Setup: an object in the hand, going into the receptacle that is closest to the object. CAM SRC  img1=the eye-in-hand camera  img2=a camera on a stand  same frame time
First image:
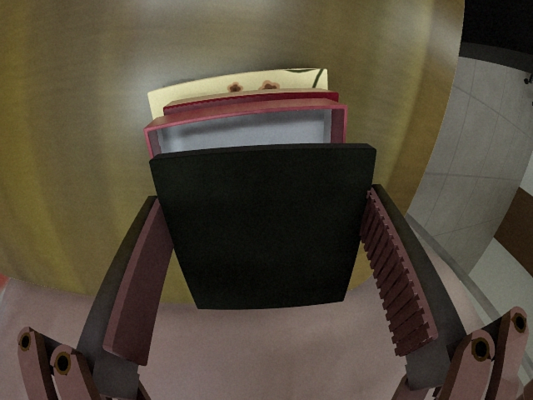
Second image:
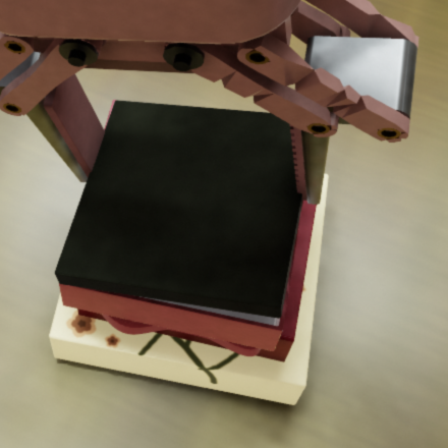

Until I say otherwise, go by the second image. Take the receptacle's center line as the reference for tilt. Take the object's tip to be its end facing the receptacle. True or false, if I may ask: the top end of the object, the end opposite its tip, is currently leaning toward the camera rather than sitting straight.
False

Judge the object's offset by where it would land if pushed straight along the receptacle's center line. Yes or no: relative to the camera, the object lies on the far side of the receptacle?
No

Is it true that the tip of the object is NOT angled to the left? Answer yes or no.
yes

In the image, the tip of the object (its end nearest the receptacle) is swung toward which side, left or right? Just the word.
right
